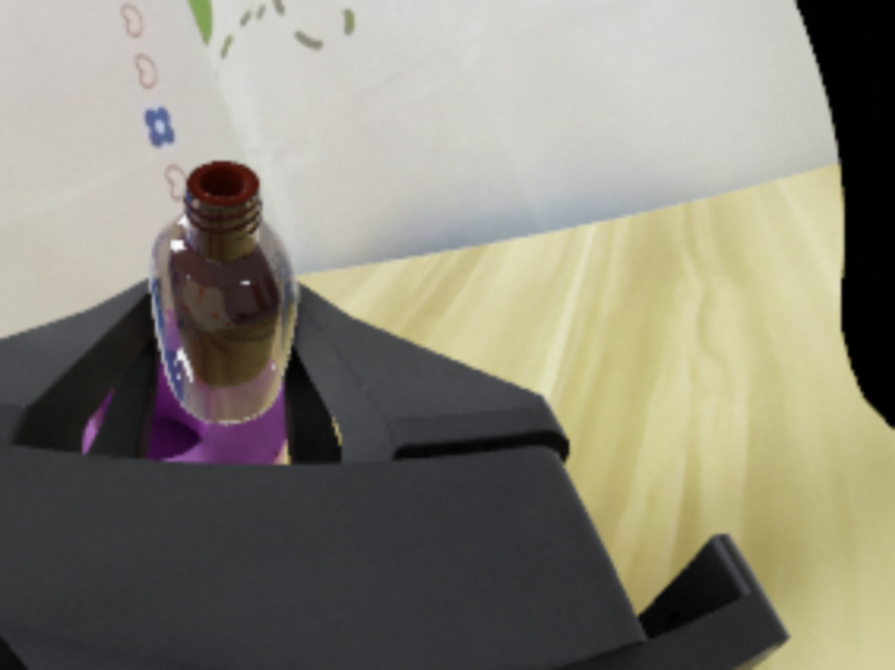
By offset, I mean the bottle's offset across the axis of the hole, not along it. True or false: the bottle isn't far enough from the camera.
True
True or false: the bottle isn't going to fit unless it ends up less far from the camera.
False
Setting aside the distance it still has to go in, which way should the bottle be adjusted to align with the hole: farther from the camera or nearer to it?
Farther
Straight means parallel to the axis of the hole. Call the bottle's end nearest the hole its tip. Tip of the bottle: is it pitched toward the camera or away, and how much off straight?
Away, 8°
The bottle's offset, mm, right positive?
17.3 mm
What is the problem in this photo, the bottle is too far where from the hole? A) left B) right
B
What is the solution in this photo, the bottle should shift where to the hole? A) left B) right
A
